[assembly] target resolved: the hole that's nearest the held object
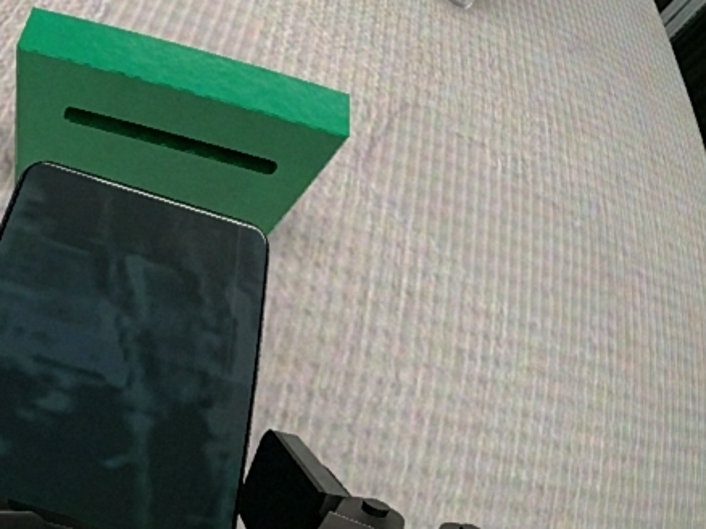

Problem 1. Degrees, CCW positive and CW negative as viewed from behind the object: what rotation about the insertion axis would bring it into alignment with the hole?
2°
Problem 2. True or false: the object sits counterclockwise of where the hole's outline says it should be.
False.
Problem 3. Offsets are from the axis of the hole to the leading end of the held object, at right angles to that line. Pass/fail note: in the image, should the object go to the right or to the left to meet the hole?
To the right
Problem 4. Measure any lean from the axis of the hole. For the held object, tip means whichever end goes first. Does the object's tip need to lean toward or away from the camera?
It needs to lean toward the camera.
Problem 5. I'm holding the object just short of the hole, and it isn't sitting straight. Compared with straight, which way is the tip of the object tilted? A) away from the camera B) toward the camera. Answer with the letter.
A
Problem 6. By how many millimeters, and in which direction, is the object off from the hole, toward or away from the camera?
18.1 mm toward the camera
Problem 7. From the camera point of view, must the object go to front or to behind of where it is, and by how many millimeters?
To behind, 18.1 mm
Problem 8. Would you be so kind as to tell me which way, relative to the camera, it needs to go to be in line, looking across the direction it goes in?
Away from the camera
